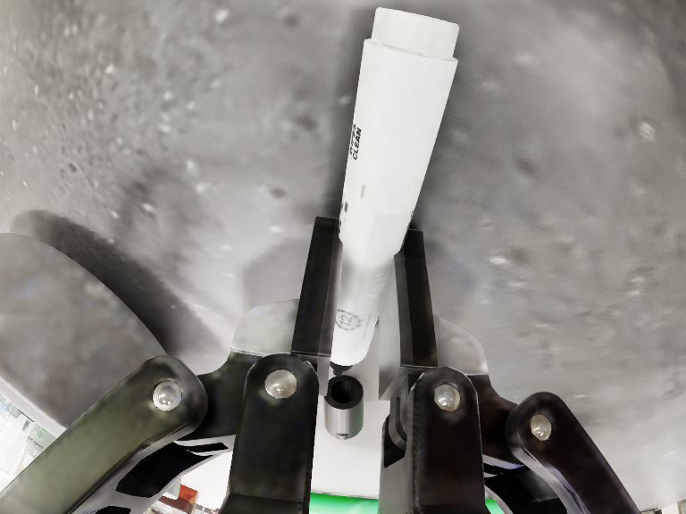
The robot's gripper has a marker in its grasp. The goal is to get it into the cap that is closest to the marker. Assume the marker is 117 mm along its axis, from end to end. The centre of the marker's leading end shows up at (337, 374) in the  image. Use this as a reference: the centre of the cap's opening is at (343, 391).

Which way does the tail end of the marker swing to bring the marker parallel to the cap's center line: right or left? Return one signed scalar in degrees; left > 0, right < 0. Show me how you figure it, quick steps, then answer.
Leading end at (337, 374)
50 mm back along its center line: (358, 286)
If it were straight, that would be at (333, 278)
The difference has a component of 24.7 px right
At about 3.69 px/mm, that's 24.7 / 3.69 = 6.7 mm
Its tail end leans asin(6.7 / 50) = 8° that way, so its leading end points left
Answer: 8

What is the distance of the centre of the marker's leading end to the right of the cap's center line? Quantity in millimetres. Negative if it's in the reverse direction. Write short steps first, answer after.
Leading end at (337, 374), cap at (343, 391)
Gap along the axis ≈ 10.3 mm
Pushed straight in, it lands at (338, 386)
Its miss has a component of 5.1 px left
Scale that way ≈ 2.49 px/mm
Offset = 5.1 / 2.49 = 2.0 mm
Answer: -2.0

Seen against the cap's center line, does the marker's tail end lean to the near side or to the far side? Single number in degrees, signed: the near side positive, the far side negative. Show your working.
Leading end at (337, 374)
50 mm back along its center line: (358, 286)
If it were straight, that would be at (333, 278)
The difference has a component of 7.7 px to the near side
At about 2.54 px/mm, that's 7.7 / 2.54 = 3.0 mm
Its tail end leans asin(3.0 / 50) = 3° that way, so its leading end points to the far side
Answer: 3

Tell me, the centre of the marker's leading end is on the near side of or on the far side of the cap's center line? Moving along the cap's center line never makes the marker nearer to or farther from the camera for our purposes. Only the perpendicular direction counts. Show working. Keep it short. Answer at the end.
Leading end at (337, 374), cap at (343, 391)
Gap along the axis ≈ 10.3 mm
Pushed straight in, it lands at (338, 386)
Its miss has a component of 5.0 px to the far side
Scale that way ≈ 2.13 px/mm
Offset = 5.0 / 2.13 = 2.3 mm
Answer: far side

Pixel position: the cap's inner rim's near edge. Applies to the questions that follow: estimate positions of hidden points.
(343, 403)

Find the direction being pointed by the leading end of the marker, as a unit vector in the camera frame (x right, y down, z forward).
[-0.13, 0.73, 0.67]

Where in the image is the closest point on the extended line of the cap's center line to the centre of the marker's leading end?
(343, 379)
